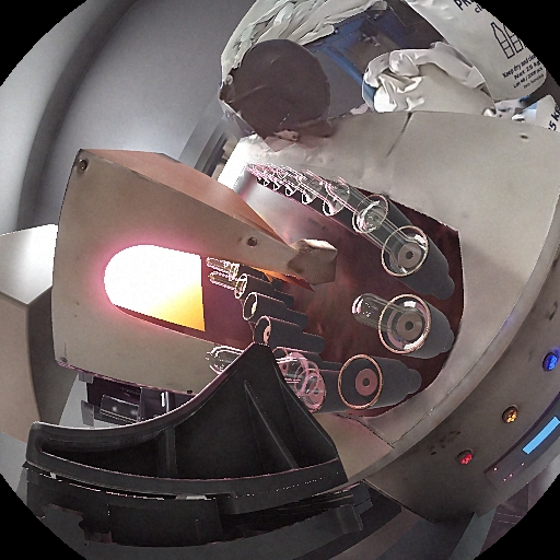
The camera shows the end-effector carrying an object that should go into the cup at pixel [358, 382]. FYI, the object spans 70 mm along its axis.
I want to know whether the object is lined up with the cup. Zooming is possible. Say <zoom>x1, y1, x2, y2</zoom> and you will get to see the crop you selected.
<zoom>140, 270, 410, 540</zoom>
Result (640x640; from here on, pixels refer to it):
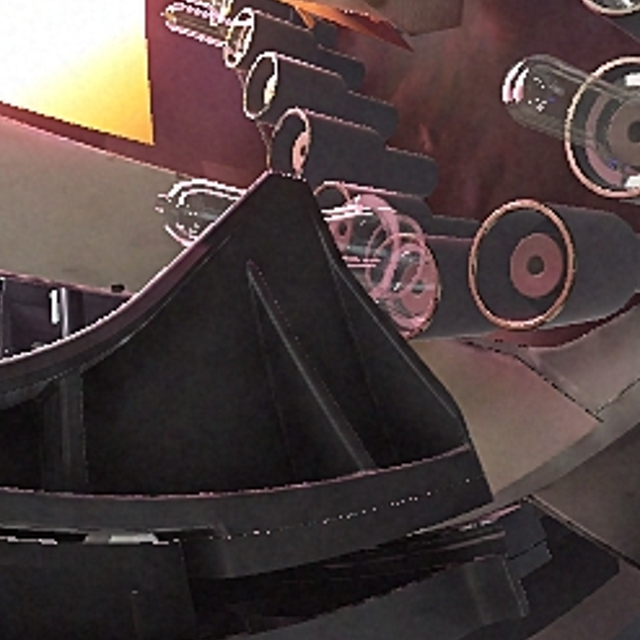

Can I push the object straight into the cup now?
No. Tilt the object's rear end 4° down in the image, pivoting on its leading end. Shift the object 23 mm towards the camera. Then guide it straight in.
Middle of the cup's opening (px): (518,265)
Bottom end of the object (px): (393,257)
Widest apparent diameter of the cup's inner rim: 114 px
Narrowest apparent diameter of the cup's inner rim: 93 px
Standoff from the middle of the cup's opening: 29 mm
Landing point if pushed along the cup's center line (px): (461,261)
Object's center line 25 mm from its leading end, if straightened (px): (319,250)
